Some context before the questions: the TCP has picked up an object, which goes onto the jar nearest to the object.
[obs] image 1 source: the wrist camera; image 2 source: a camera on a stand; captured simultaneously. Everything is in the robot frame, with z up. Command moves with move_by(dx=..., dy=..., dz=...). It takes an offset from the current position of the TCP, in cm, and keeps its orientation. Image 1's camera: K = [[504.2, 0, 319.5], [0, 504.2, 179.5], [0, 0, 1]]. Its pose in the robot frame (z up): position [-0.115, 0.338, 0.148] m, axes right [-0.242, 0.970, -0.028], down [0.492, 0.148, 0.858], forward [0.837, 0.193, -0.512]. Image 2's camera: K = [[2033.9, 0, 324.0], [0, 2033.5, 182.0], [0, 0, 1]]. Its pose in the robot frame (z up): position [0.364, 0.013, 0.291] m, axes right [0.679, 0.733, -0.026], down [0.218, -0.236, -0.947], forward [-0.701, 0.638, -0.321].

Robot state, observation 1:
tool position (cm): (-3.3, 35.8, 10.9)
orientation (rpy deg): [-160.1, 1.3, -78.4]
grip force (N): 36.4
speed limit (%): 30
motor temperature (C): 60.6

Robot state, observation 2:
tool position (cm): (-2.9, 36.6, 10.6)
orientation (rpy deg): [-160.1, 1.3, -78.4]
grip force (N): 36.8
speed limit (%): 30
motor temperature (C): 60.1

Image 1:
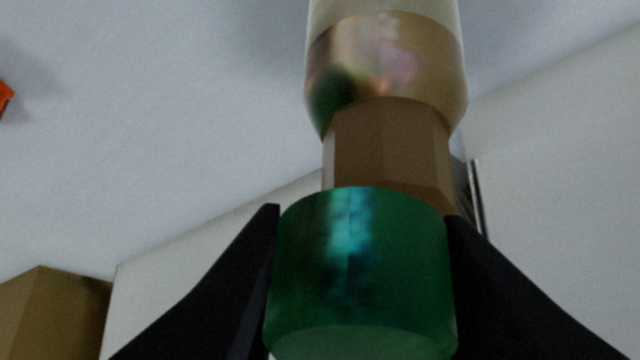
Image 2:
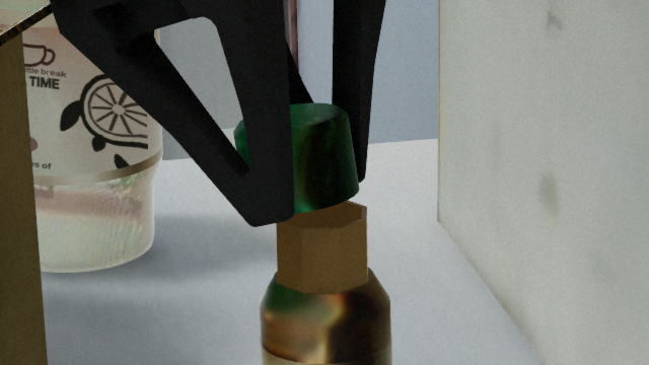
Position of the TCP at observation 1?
(-3.3, 35.8, 10.9)

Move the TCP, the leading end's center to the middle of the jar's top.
move_by(dx=0.1, dy=0.6, dz=-0.6)

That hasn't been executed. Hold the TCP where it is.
move_by(dx=0.0, dy=0.0, dz=0.0)

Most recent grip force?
36.8 N
